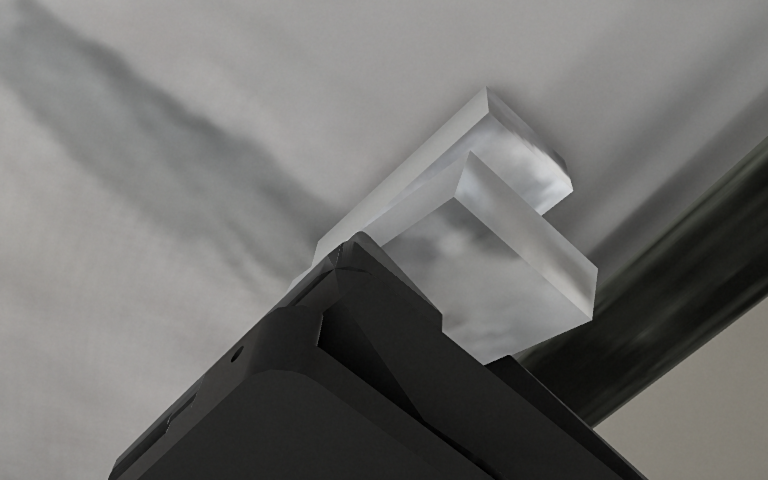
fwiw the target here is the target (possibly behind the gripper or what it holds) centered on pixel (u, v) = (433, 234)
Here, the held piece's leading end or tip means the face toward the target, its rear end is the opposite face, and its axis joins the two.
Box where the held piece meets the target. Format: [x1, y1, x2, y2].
[200, 10, 670, 480]
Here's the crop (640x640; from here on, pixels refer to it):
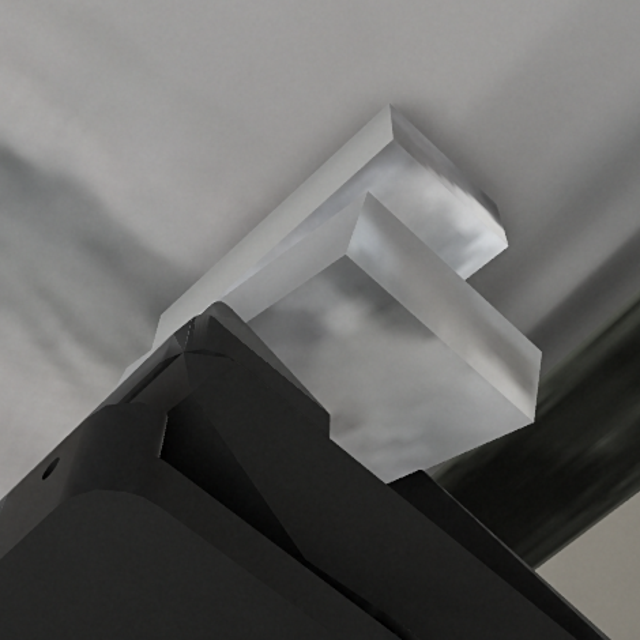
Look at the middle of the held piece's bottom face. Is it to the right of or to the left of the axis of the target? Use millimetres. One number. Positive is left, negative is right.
0.6
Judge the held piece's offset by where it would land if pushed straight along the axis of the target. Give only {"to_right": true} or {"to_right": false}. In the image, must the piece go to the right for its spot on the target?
{"to_right": true}
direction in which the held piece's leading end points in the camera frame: [0.29, -0.66, 0.69]
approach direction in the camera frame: [0.08, -0.56, 0.82]
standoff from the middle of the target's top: 22.6 mm
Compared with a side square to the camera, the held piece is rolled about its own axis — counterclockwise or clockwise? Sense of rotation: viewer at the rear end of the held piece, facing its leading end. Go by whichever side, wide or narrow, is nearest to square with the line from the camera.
clockwise
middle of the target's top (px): (318, 306)
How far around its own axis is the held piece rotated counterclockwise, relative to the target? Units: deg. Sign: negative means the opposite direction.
1
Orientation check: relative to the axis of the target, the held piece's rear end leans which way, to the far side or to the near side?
far side
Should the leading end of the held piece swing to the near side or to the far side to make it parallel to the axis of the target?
far side
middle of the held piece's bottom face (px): (313, 360)
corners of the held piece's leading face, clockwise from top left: (126, 368), (368, 190), (541, 352), (274, 483)
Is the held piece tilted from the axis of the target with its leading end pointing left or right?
right
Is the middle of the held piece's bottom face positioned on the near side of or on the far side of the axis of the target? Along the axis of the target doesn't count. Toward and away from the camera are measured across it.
near side
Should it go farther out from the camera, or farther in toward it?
Farther out from the camera, 1.8 mm.
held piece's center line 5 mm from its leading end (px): (307, 378)
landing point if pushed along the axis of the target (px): (316, 299)
